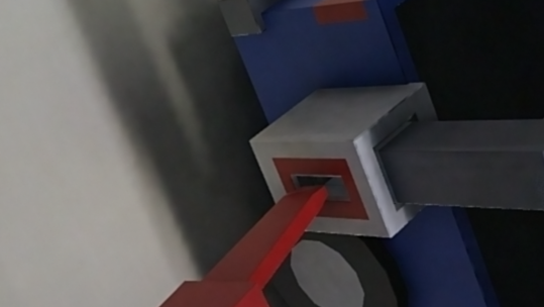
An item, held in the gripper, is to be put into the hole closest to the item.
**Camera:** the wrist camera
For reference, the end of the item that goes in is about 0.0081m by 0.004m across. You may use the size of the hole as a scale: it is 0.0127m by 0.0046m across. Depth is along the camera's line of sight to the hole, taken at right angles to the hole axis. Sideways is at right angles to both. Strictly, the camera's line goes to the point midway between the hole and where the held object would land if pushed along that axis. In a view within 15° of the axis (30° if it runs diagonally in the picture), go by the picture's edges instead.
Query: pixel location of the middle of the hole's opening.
(319,188)
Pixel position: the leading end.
(315,189)
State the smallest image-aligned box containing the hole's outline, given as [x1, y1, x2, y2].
[292, 176, 348, 200]
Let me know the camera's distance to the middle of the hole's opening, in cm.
24.3 cm
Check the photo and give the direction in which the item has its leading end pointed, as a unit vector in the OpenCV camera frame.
[0.56, -0.54, 0.63]
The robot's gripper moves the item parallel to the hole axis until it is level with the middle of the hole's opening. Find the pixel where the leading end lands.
(319,186)
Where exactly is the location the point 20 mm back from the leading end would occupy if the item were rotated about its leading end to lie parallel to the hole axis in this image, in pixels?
(249,241)
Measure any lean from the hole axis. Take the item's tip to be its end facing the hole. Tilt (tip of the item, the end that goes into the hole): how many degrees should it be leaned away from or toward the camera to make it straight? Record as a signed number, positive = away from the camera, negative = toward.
-5°
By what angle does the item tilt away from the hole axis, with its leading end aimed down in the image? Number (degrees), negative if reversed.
-6
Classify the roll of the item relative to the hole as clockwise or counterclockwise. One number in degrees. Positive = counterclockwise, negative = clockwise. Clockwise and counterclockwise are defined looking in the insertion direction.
0
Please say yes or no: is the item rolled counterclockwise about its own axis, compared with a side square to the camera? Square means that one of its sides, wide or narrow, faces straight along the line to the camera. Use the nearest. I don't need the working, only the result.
No
